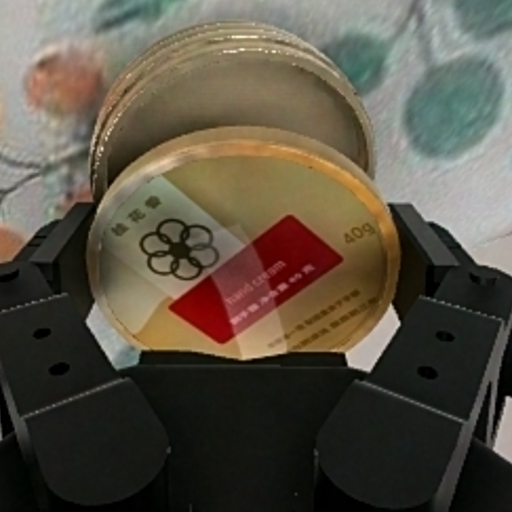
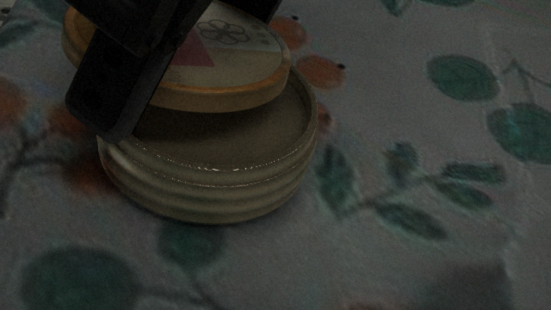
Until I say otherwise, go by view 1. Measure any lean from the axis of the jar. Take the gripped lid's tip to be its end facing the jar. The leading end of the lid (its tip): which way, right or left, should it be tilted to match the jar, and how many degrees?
Left, 11.3°
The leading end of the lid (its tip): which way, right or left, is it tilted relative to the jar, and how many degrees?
Right, 11.3°
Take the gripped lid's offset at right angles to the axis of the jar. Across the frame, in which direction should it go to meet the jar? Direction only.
right
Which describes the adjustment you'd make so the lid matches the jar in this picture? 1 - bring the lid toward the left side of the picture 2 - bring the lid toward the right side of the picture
2
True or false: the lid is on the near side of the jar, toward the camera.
False
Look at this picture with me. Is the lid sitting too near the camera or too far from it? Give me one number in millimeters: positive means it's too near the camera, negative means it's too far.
-14.6 mm
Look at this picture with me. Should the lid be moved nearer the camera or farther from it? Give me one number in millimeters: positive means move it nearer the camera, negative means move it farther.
+14.6 mm
